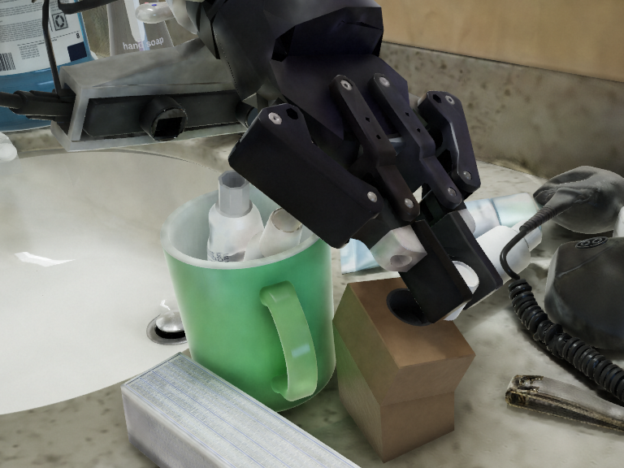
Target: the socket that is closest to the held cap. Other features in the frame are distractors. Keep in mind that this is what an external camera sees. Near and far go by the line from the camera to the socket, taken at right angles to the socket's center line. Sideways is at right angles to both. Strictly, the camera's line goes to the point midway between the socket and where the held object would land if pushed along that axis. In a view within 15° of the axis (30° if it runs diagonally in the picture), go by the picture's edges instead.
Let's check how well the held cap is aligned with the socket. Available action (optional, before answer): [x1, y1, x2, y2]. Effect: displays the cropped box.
[370, 260, 520, 410]
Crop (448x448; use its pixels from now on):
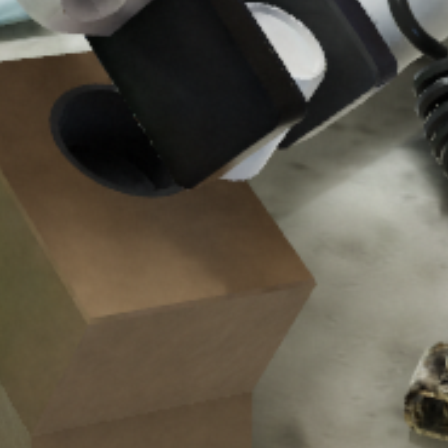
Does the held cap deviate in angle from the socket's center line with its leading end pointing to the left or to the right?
left
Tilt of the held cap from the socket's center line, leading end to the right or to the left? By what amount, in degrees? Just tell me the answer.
left, 8°
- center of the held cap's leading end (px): [206, 133]
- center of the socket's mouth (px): [125, 139]
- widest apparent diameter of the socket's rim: 142 px
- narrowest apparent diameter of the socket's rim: 89 px
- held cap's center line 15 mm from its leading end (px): [261, 62]
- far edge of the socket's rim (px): [145, 100]
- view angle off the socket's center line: 51°
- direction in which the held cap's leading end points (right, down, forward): [-0.41, 0.70, 0.58]
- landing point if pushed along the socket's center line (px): [191, 161]
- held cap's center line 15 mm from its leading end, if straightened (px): [246, 57]
